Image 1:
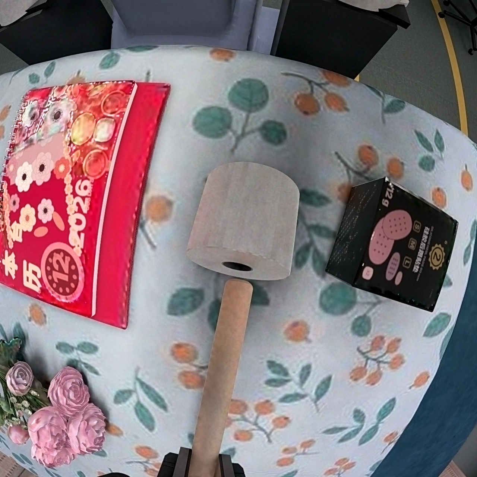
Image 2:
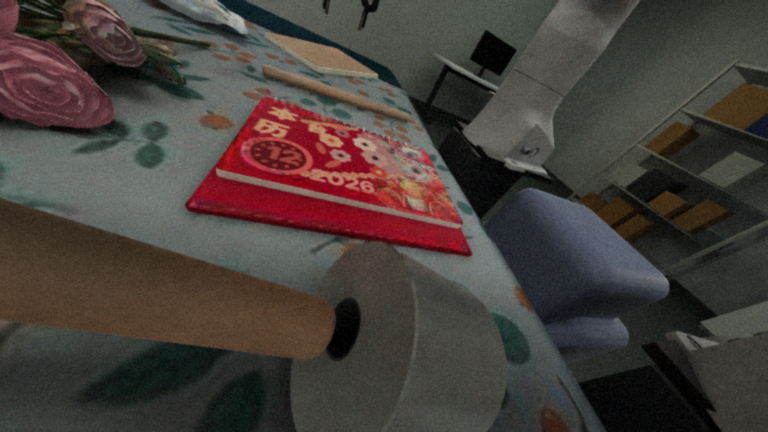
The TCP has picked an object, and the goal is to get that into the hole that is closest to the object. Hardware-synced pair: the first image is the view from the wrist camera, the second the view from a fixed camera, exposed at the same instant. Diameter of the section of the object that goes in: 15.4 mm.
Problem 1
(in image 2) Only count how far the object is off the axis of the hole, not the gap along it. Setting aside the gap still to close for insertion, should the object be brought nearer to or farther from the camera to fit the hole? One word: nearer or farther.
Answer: farther
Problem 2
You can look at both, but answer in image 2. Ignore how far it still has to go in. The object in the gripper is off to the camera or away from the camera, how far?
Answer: To the camera, 3.9 mm.
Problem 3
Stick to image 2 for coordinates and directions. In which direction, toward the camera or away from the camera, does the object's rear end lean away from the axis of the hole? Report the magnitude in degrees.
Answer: toward, 0.2°
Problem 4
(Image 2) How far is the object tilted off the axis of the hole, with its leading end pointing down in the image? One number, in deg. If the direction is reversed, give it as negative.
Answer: -0.5
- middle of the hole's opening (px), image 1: [237, 266]
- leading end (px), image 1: [240, 279]
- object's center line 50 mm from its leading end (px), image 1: [222, 368]
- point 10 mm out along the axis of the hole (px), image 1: [233, 283]
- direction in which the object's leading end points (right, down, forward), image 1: [0.19, -0.92, 0.34]
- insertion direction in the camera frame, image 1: [0.20, -0.92, 0.34]
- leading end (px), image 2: [327, 329]
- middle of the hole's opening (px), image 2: [342, 327]
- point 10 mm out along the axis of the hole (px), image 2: [315, 320]
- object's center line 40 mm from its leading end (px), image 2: [151, 290]
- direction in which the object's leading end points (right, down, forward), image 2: [0.70, 0.46, 0.54]
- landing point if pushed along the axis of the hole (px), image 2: [347, 334]
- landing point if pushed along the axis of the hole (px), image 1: [243, 266]
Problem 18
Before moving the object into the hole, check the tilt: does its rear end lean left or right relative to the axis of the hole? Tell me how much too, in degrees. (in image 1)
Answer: right, 0.5°
